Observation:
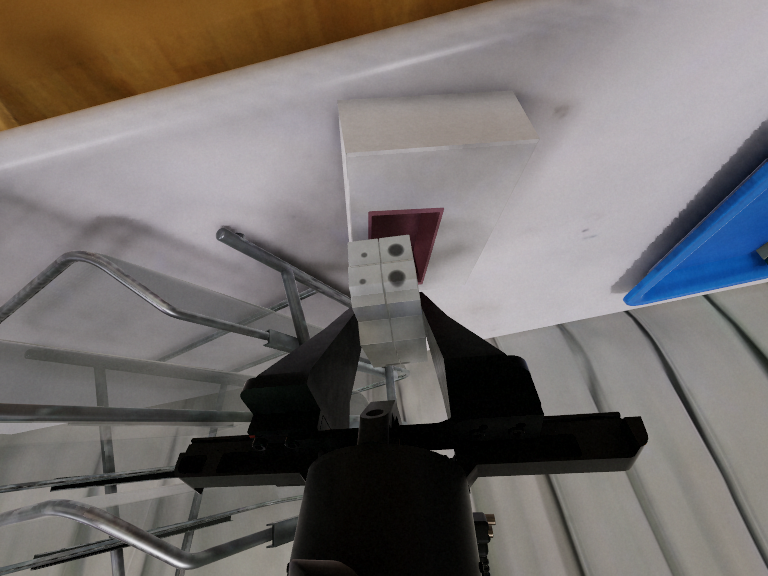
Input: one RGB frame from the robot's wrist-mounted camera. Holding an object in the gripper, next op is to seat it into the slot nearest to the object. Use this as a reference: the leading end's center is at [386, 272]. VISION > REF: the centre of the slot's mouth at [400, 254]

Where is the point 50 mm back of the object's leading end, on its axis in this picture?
[396, 350]
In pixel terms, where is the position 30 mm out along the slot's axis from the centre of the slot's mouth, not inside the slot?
[409, 296]
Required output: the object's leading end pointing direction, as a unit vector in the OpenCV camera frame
[-0.10, -0.85, 0.52]
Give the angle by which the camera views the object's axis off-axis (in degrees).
56°
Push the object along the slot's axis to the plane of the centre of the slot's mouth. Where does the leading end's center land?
[383, 255]
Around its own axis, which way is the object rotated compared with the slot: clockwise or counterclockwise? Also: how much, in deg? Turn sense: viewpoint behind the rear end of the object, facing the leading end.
Counterclockwise, 10°
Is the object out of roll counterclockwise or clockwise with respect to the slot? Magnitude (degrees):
Counterclockwise, 10°
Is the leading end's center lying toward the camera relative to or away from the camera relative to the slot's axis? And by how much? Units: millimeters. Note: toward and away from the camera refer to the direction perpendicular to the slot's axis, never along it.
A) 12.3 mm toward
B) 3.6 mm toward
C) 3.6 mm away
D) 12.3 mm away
B
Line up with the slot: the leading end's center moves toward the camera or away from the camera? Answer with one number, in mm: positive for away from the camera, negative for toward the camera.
3.6
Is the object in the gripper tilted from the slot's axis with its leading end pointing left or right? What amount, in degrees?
Right, 3°
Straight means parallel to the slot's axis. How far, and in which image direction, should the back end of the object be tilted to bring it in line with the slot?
3° to the right
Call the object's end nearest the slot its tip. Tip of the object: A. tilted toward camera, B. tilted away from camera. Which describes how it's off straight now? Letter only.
B
